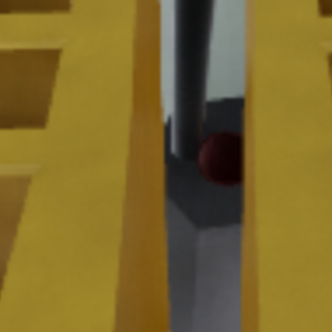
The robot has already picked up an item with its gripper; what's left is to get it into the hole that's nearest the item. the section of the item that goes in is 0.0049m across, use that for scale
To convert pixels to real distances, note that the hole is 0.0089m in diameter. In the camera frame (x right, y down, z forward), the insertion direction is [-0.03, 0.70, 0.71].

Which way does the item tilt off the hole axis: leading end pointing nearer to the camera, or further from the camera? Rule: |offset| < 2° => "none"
further
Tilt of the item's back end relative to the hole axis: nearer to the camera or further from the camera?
nearer
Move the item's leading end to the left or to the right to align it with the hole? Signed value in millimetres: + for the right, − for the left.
6.3
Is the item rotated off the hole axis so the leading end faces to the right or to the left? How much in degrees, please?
0.7° left
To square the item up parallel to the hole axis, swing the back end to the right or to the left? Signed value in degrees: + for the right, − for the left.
-0.7
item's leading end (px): (186, 151)
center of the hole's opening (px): (228, 158)
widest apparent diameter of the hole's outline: 59 px
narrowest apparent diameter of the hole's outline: 50 px
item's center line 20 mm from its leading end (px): (190, 82)
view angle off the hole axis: 34.0°
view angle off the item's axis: 26.9°
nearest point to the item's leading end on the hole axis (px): (228, 152)
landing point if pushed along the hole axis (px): (186, 156)
